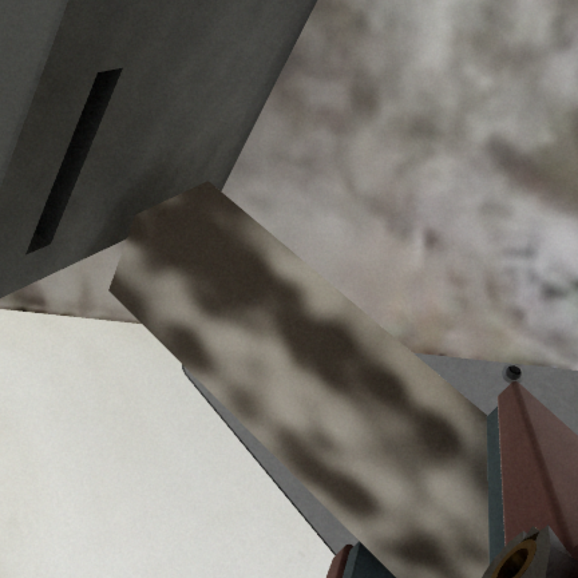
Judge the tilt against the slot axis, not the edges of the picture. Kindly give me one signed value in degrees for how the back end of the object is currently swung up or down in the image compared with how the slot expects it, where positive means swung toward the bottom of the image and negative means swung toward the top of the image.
+6.8°
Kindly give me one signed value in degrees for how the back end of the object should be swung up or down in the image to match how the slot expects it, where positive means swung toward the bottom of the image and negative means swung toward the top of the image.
-6.8°
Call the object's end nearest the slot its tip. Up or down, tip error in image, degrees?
Up 6.8°
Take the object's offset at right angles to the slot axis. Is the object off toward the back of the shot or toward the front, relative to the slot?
Toward the back
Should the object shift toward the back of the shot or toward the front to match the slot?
Toward the front
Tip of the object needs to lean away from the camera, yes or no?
Yes
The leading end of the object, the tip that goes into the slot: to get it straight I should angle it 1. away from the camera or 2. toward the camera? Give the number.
1
